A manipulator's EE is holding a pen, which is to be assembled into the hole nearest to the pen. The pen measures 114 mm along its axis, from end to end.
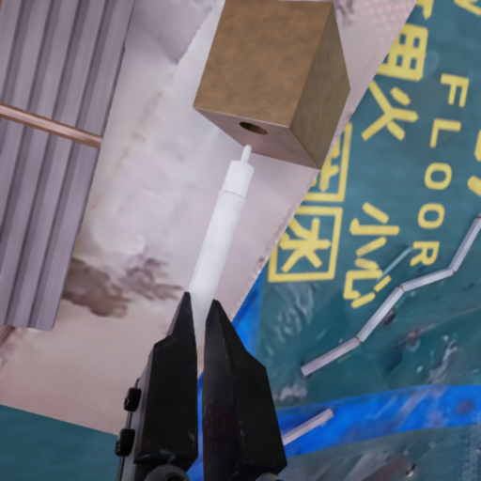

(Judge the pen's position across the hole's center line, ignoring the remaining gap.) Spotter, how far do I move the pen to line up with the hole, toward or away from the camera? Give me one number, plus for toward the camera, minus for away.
-5.0 mm

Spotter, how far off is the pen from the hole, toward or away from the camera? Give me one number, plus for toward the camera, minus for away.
+5.0 mm

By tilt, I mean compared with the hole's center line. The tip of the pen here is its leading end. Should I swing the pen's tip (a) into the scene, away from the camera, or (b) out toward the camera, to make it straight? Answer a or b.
b
